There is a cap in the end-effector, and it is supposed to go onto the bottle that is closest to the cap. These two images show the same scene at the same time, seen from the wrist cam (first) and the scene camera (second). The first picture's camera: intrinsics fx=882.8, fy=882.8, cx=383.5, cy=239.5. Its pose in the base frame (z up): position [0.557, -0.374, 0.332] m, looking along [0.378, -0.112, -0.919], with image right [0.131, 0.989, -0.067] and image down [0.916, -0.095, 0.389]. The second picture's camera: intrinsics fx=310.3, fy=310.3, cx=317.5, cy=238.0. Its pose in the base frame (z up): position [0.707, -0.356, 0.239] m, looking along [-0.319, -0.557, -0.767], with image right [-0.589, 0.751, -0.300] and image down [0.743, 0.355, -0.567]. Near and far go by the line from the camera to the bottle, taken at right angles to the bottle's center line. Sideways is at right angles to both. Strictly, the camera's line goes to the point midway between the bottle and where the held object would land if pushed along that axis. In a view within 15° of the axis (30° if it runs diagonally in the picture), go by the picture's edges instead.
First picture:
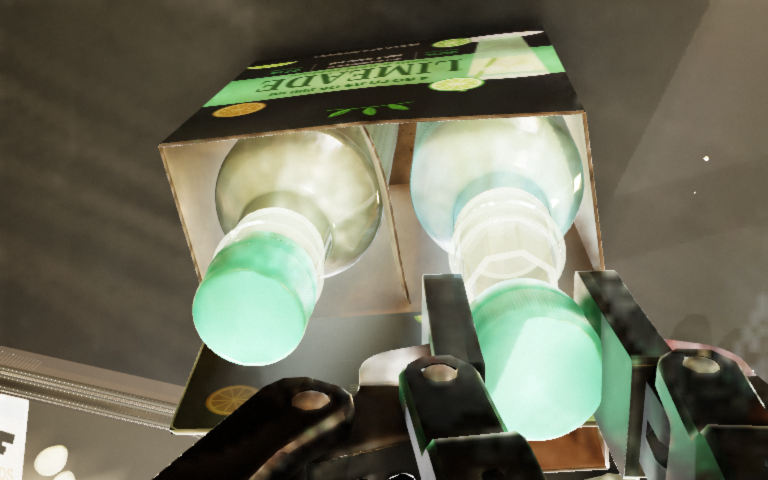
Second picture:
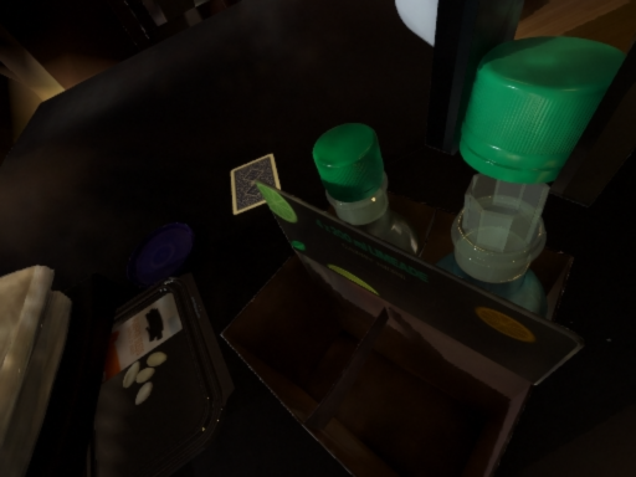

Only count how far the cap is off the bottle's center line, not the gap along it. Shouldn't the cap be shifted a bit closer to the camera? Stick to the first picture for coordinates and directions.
Yes
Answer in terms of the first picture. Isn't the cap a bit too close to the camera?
No
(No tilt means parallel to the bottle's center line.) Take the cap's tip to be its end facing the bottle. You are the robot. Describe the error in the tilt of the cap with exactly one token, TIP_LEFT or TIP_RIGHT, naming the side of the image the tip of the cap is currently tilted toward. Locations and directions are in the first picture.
TIP_LEFT
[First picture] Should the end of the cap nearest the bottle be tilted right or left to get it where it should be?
right
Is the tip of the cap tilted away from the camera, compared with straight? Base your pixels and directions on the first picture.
Yes
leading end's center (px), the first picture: (520, 338)
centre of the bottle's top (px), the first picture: (512, 293)
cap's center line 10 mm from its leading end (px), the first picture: (529, 357)
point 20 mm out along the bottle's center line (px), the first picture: (519, 340)
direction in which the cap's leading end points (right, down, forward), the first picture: [-0.01, -0.23, 0.97]
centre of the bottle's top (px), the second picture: (505, 191)
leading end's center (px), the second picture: (515, 149)
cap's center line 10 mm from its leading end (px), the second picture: (532, 108)
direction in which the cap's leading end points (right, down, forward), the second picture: [0.14, 0.64, 0.76]
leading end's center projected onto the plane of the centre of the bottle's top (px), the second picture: (504, 196)
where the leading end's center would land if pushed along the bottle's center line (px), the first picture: (515, 301)
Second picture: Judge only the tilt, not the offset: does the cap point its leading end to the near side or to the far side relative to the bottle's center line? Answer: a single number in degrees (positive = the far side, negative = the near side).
-7.7
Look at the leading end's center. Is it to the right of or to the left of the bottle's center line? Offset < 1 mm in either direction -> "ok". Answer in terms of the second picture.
ok
